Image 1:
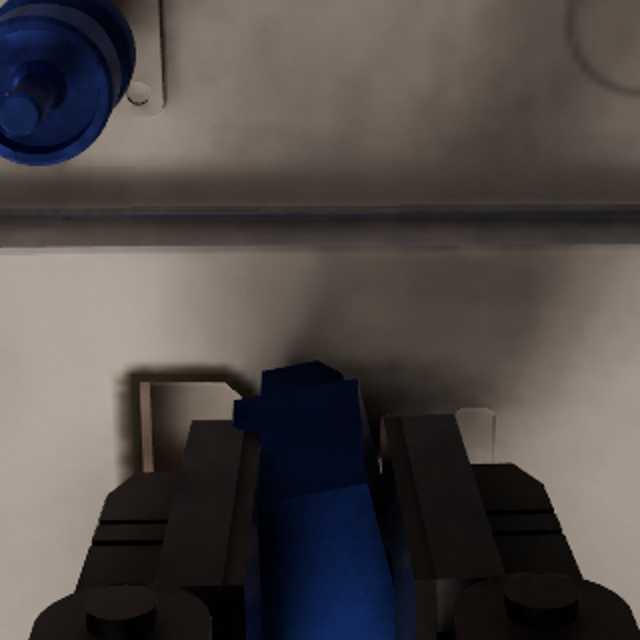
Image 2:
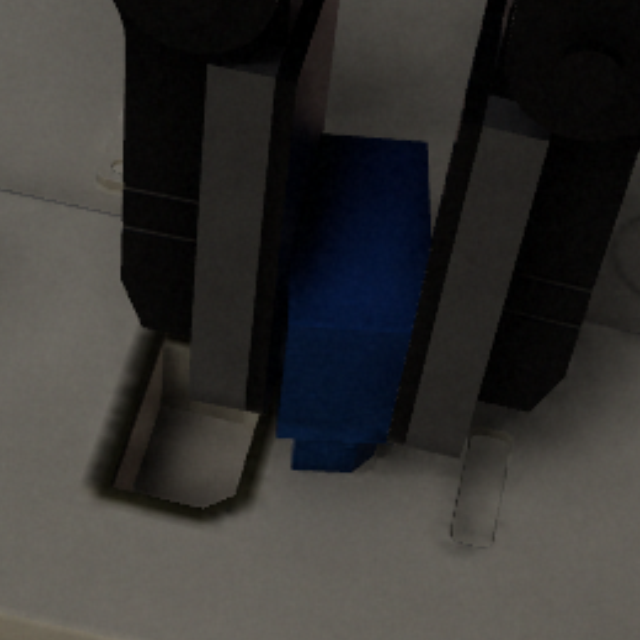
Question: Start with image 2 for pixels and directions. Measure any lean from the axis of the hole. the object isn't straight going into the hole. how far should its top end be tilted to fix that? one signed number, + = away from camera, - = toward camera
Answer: +6°
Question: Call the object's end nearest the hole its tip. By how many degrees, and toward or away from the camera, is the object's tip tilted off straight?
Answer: 6 degrees, away from the camera.
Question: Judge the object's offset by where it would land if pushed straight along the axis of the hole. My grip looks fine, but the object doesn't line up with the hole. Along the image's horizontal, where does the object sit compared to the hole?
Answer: To the right of it.
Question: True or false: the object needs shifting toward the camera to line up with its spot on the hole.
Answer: True
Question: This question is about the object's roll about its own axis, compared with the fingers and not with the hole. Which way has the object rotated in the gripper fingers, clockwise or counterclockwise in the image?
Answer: Counterclockwise
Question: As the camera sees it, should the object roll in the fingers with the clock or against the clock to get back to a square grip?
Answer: with the clock
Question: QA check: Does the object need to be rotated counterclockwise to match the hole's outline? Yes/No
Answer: No
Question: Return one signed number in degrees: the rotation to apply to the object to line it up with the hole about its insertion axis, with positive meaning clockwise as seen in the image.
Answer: 12
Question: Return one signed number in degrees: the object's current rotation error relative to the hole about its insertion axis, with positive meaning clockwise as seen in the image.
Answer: -12
